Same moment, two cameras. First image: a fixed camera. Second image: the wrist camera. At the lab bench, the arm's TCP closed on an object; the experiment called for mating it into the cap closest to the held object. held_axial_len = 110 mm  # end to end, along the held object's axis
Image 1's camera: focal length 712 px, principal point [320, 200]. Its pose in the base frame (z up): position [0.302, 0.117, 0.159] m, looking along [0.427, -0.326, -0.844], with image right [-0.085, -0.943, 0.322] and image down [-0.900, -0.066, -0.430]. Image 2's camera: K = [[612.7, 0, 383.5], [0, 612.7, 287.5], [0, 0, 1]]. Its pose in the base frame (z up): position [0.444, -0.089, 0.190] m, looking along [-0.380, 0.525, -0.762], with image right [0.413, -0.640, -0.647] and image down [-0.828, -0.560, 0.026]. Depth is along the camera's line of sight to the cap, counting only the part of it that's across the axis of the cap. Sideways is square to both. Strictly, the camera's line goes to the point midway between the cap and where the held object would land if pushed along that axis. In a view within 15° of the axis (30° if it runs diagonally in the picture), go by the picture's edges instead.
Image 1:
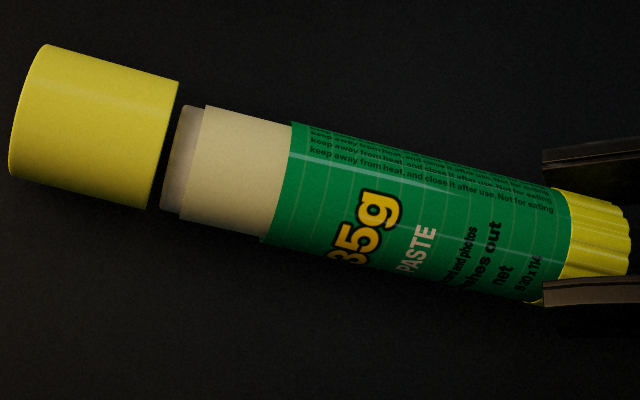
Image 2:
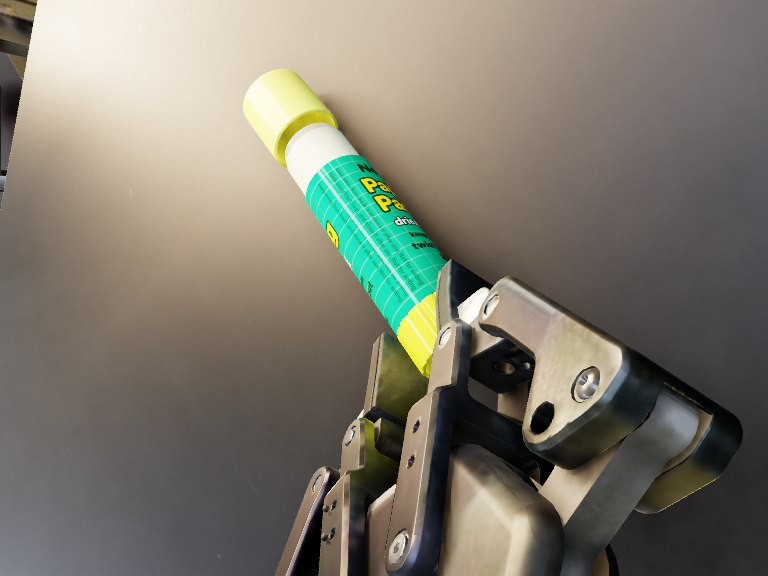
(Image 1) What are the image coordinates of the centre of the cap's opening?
[162, 146]

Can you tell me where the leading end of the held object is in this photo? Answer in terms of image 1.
[171, 156]

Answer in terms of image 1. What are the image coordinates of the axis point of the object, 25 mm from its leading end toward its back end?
[276, 181]

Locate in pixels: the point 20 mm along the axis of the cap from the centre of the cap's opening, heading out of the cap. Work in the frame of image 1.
[246, 168]

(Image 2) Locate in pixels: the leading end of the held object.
[311, 147]

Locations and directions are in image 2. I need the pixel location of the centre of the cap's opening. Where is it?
[307, 140]

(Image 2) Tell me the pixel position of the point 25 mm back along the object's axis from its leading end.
[339, 185]

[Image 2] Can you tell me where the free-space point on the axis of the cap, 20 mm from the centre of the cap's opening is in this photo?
[331, 171]

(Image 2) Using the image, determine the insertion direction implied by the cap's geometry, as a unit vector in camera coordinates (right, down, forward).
[-0.54, -0.72, 0.43]

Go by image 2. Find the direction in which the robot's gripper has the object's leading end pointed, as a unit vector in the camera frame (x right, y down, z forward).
[-0.51, -0.72, 0.47]

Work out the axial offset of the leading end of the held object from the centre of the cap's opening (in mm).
2.5 mm

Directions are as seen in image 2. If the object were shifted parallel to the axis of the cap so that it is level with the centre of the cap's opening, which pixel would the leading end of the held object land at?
[308, 143]

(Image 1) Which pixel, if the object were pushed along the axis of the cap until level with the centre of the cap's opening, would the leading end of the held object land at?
[160, 153]

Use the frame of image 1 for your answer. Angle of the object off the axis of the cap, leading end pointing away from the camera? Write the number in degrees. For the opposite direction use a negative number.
3

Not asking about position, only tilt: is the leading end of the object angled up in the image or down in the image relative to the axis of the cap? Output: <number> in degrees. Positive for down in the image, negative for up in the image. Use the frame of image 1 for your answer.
2

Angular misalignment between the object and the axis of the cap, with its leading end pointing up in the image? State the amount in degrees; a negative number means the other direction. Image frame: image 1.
-2
